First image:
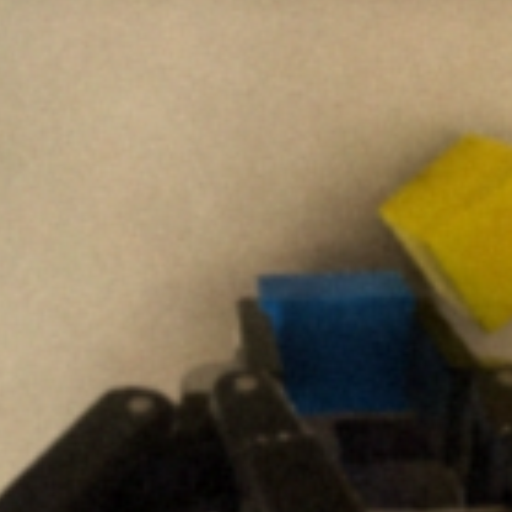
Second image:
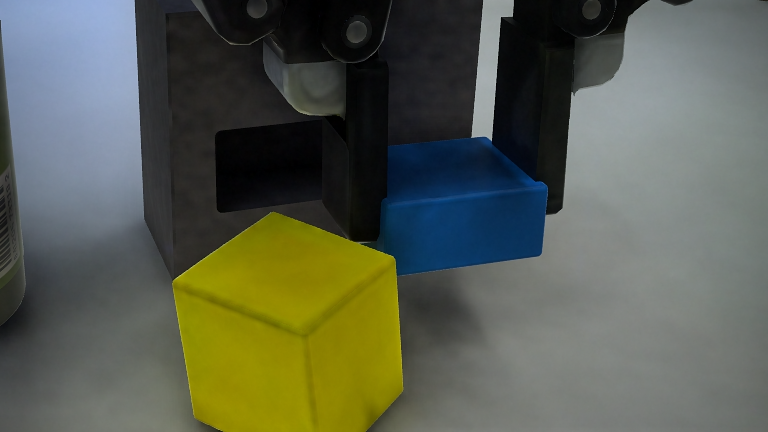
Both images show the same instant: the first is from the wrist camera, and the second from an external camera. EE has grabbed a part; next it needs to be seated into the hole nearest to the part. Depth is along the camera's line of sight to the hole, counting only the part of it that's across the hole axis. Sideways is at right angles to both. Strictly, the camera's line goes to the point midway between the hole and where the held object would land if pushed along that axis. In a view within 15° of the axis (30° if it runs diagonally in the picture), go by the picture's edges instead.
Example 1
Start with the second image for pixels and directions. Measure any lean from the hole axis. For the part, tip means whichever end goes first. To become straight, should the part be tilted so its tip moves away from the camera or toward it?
It should be tilted so its tip moves toward the camera.

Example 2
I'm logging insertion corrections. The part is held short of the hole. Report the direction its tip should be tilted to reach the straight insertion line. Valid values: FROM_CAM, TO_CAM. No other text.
TO_CAM

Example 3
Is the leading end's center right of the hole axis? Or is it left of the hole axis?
right

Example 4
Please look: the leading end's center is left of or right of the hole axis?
right

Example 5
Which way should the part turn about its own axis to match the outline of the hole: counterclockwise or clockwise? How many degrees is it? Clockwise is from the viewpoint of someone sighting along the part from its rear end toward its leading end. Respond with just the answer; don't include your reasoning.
1° counterclockwise

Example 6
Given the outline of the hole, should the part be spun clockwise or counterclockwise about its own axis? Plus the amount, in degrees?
1° counterclockwise

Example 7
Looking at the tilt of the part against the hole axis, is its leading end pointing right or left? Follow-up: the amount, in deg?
2° left

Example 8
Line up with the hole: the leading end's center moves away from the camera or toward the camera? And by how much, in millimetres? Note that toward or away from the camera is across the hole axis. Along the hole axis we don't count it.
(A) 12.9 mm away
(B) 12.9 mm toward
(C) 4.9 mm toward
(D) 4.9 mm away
B

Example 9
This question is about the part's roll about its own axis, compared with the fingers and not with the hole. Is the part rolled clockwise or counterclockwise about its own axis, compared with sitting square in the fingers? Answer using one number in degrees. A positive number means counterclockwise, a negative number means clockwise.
-2
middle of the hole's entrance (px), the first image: (415, 438)
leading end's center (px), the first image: (330, 397)
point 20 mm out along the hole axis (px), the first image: (418, 362)
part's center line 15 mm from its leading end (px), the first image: (331, 341)
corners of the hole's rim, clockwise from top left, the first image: (331, 421), (477, 415), (508, 456), (346, 463)
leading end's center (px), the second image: (411, 176)
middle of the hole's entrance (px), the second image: (302, 162)
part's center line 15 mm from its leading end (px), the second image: (439, 203)
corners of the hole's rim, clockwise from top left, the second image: (215, 131), (386, 111), (382, 191), (216, 213)
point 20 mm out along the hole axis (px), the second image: (332, 204)
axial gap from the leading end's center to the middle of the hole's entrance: 11.5 mm
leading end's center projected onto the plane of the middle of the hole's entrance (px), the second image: (392, 153)
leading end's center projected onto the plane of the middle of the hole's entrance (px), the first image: (330, 440)
